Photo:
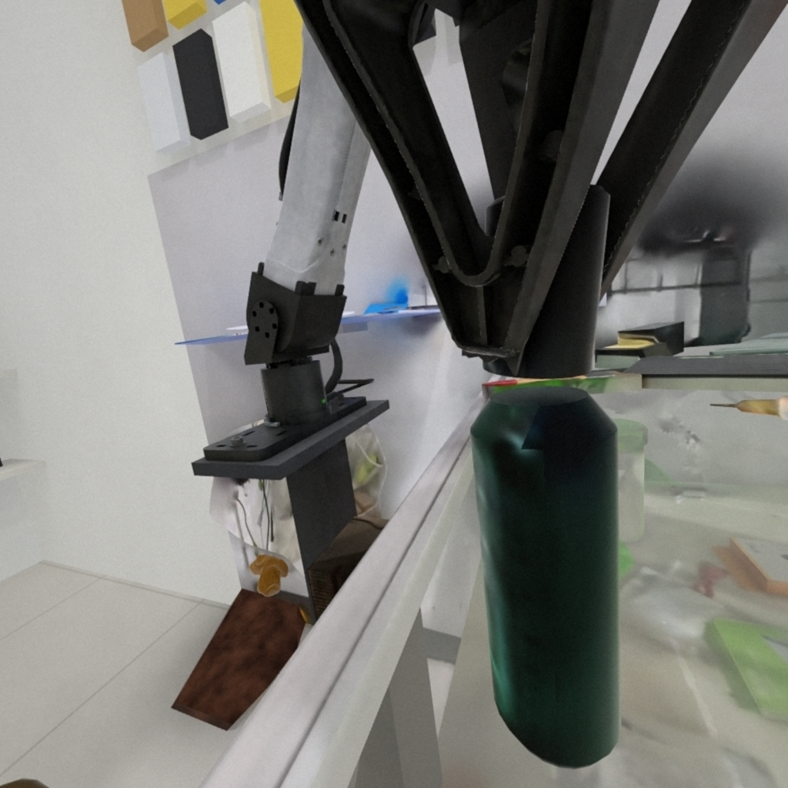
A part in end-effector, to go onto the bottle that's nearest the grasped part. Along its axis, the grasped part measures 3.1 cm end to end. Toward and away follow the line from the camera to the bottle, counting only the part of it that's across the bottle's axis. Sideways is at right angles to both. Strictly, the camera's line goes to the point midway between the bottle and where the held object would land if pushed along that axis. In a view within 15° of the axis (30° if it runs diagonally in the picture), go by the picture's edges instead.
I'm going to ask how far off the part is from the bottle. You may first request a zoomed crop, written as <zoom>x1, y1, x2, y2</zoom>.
<zoom>450, 290, 630, 470</zoom>
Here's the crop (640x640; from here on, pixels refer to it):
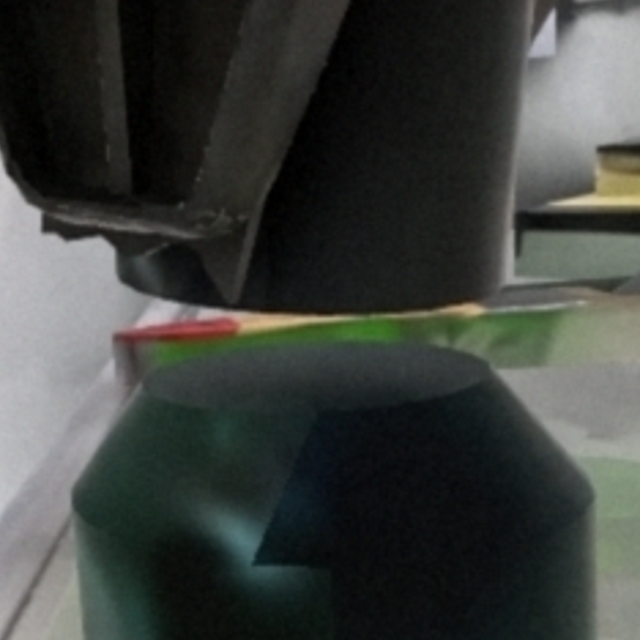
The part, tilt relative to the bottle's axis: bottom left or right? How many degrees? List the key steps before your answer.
Bottom at [300, 273]
10 mm back along its center line: [310, 98]
If it were straight, that would be at [290, 99]
The difference has a component of 19.4 px right
At about 19.12 px/mm, that's 19.4 / 19.12 = 1.0 mm
Its tail end leans asin(1.0 / 10) = 6° that way, so its bottom points left
Final answer: Left, 6°
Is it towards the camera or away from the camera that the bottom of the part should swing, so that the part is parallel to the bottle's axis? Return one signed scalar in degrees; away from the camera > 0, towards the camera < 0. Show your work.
If it were straight, the part would be seen about 82° from end-on
It's seen about 78° from end-on
Its tail end leans 82 - 78 = 4° towards the camera, so its bottom points away from the camera
Final answer: -4
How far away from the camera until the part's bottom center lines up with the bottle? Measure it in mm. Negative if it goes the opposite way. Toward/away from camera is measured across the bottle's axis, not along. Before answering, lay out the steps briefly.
Bottom at [300, 273], bottle at [308, 372]
Gap along the axis ≈ 5.8 mm
Pushed straight on, it lands at [305, 370]
Its miss has a component of 2.4 px away from the camera
Scale that way ≈ 3.65 px/mm
Offset = 2.4 / 3.65 = 0.7 mm
Final answer: -0.7
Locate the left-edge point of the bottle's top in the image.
[129, 380]
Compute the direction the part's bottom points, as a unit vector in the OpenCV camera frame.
[0.05, 0.96, 0.28]
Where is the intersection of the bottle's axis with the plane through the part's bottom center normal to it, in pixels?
[303, 274]
